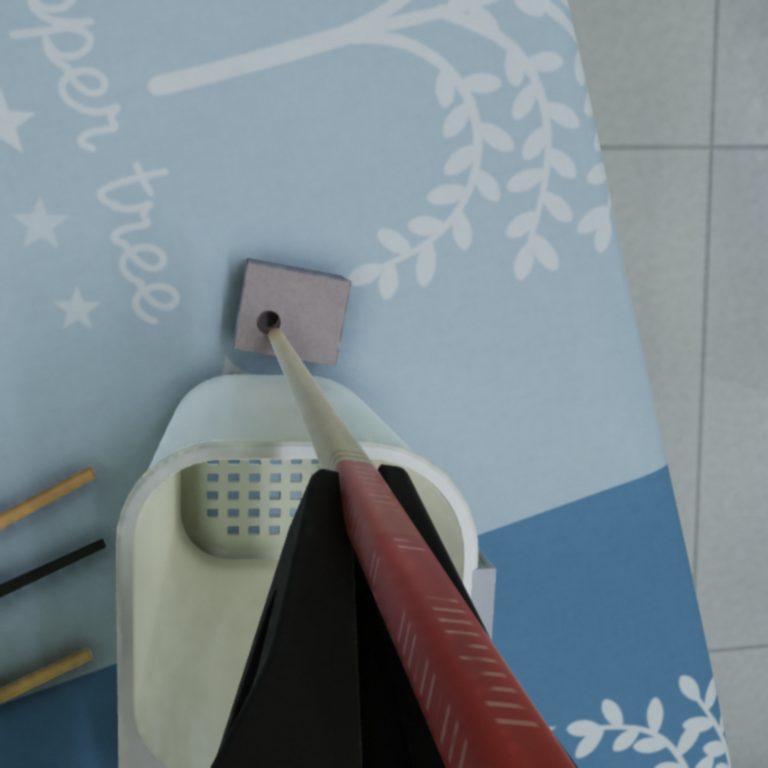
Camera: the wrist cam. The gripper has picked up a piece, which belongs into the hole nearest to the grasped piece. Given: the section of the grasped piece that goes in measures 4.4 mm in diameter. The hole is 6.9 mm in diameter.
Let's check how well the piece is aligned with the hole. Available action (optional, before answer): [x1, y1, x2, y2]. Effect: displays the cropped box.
[230, 270, 330, 370]
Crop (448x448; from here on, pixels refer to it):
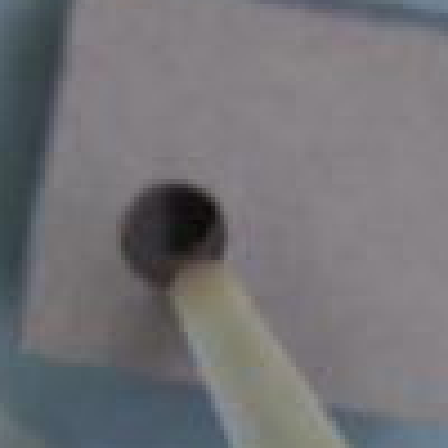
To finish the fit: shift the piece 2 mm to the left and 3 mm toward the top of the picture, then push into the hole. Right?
Yes. It's already straight, so go ahead.
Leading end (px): [204, 291]
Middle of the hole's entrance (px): [173, 235]
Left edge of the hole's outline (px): [119, 236]
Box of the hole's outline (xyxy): [119, 182, 226, 288]
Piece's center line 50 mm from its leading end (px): [266, 408]
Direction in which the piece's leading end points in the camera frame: [-0.18, -0.17, 0.97]
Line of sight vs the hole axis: 6°
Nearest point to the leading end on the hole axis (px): [174, 239]
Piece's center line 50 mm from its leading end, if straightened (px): [239, 407]
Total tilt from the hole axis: 2°
